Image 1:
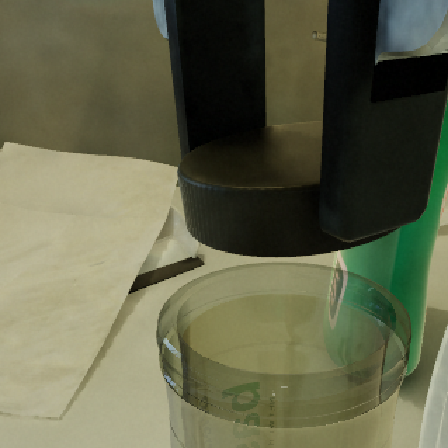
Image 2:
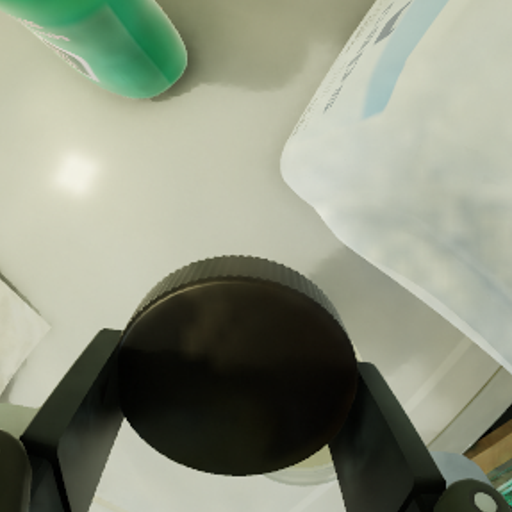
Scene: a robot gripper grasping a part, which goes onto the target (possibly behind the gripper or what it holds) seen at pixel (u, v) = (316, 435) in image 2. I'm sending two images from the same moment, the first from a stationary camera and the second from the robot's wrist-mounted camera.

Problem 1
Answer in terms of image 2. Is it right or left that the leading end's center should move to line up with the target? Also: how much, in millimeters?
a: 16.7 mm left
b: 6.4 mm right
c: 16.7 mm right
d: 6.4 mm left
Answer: c

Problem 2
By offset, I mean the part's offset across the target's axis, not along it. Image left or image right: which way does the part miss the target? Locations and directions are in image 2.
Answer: Image left
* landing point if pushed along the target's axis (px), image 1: (296, 238)
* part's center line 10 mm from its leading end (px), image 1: (295, 163)

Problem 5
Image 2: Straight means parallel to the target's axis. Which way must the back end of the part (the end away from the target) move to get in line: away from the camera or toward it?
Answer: Toward it
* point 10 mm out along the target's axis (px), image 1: (283, 257)
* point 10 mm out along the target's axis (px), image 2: (323, 458)
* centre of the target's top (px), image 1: (282, 310)

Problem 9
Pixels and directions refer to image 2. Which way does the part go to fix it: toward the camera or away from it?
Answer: Away from the camera, 31.9 mm.

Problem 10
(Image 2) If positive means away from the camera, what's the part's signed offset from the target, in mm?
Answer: -31.9 mm
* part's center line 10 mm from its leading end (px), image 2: (234, 390)
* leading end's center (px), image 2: (236, 363)

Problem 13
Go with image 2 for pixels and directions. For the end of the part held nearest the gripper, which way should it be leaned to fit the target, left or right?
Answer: right

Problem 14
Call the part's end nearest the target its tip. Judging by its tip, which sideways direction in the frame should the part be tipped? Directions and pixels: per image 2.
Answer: Left
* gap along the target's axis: 6.8 mm
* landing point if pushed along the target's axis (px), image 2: (236, 350)
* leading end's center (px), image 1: (297, 209)

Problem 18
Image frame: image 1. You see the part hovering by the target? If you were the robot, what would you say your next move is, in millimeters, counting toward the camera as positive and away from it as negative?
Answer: +36.0 mm
